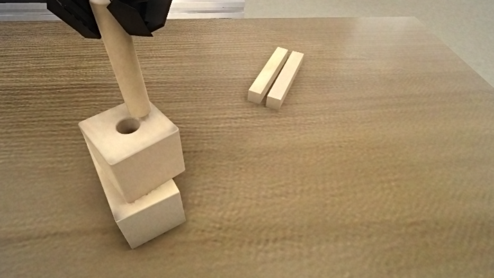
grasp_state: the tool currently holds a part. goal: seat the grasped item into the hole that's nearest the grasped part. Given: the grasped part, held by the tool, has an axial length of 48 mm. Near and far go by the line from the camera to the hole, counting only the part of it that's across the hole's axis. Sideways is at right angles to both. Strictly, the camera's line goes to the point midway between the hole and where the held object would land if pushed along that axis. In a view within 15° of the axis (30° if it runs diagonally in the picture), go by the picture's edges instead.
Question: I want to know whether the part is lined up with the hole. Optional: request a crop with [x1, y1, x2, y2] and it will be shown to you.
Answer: [70, 40, 190, 160]
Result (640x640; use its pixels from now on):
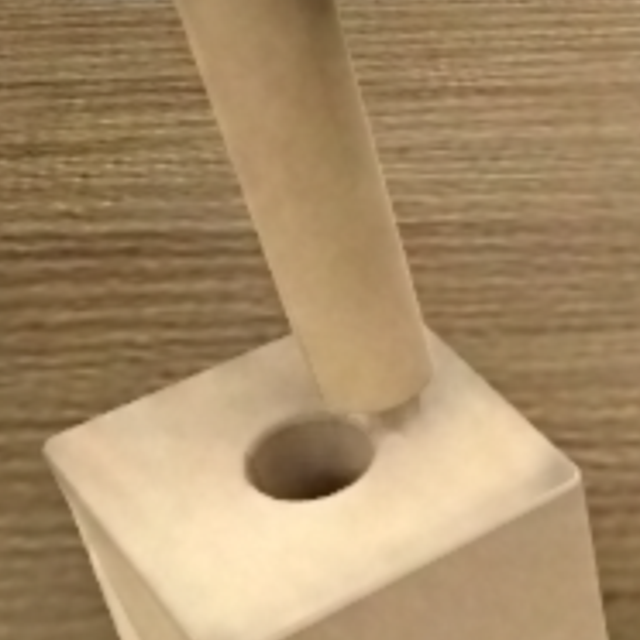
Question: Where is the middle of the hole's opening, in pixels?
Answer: (309, 453)
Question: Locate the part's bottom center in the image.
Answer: (374, 376)
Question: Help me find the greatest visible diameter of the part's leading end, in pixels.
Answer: 123 px
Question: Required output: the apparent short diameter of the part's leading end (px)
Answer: 78 px
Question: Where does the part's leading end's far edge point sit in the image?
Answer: (361, 339)
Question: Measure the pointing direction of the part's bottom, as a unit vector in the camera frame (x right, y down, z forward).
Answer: [-0.05, 0.66, 0.75]
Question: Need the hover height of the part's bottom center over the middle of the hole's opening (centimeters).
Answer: 0.2 cm
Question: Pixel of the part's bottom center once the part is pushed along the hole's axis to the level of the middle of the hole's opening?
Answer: (380, 396)
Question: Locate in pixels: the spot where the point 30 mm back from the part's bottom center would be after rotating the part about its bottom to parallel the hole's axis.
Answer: (275, 37)
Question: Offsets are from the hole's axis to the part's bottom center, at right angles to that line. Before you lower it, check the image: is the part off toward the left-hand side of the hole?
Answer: No
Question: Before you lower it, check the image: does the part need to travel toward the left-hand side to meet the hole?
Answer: Yes
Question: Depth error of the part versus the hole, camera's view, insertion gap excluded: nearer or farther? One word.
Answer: farther
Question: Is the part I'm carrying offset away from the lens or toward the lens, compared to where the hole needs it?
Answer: It's offset away from the lens.
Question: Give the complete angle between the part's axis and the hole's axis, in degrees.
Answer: 1°
